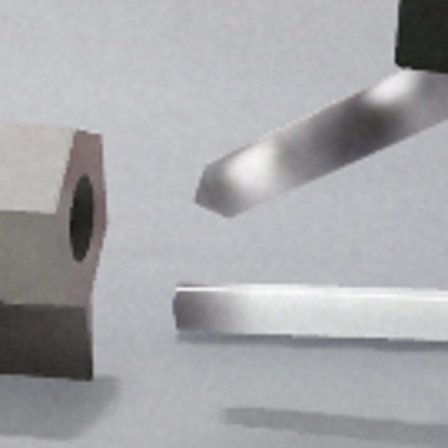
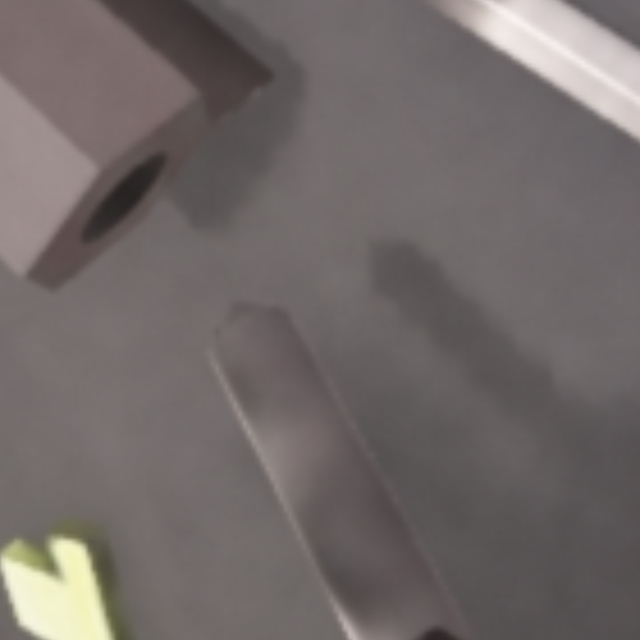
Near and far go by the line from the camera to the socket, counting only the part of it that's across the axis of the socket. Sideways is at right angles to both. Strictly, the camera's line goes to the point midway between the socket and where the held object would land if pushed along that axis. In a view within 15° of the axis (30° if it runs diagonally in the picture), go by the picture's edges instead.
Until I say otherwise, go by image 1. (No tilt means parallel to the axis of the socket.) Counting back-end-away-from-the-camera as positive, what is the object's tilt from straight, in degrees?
-5 degrees
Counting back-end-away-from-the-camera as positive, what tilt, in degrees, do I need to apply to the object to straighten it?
5 degrees
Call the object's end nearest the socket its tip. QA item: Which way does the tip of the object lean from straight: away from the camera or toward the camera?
The tip leans 5° away from the camera.
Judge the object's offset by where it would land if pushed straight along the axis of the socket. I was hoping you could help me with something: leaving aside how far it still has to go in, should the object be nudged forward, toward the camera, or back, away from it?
forward
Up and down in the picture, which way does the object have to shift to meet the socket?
Down
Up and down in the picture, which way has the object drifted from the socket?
Up
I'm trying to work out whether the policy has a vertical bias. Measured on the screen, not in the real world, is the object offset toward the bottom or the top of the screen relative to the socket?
Top
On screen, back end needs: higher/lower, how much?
Lower, 27°
